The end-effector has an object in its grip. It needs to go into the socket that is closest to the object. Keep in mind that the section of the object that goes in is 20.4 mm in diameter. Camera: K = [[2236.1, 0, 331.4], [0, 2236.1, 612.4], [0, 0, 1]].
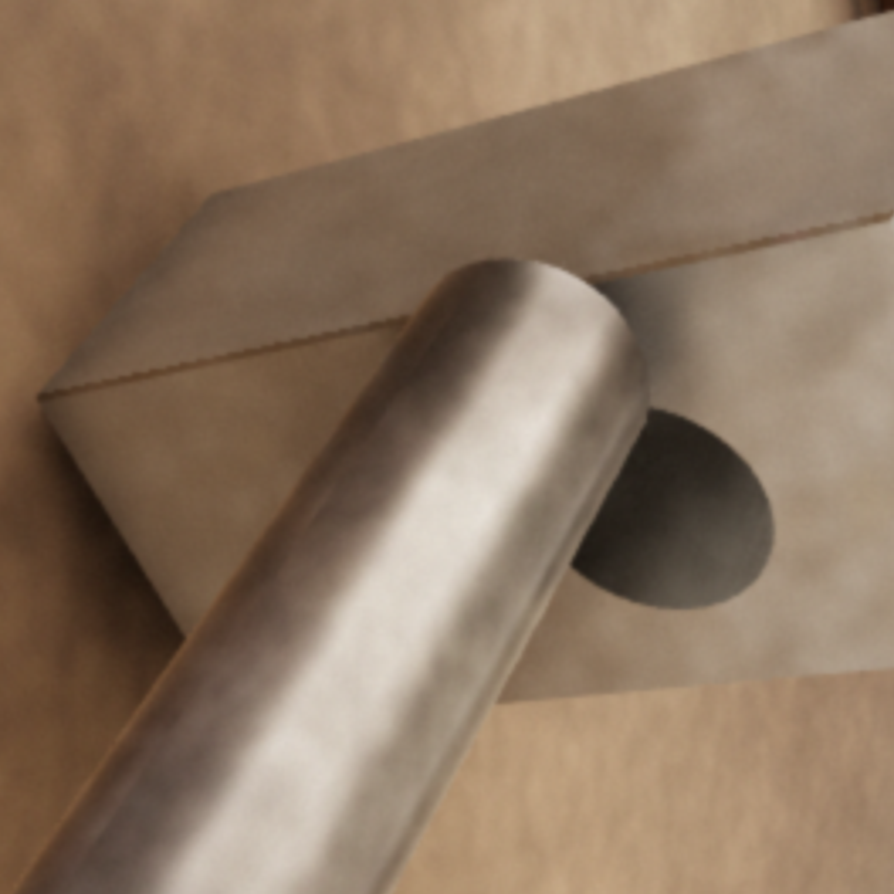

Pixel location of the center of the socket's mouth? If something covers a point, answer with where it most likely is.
[649, 510]

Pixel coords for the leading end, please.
[532, 364]

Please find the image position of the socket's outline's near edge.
[699, 422]

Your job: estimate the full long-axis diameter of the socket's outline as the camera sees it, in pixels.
257

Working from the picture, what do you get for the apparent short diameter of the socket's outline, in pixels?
189

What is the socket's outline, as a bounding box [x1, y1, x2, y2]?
[528, 404, 774, 609]

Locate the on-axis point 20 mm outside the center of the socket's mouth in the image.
[572, 671]

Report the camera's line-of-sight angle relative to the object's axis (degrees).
40

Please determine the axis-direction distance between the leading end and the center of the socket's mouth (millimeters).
0.8

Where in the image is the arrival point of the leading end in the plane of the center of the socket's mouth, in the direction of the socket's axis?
[536, 358]

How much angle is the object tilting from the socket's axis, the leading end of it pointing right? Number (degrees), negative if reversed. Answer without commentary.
1

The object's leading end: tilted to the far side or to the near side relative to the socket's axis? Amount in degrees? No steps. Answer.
1° to the far side

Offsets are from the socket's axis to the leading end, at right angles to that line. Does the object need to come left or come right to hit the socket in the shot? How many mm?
Right, 13.8 mm

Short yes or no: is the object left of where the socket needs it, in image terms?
Yes

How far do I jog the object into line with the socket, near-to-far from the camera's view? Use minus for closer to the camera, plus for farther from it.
+9.0 mm
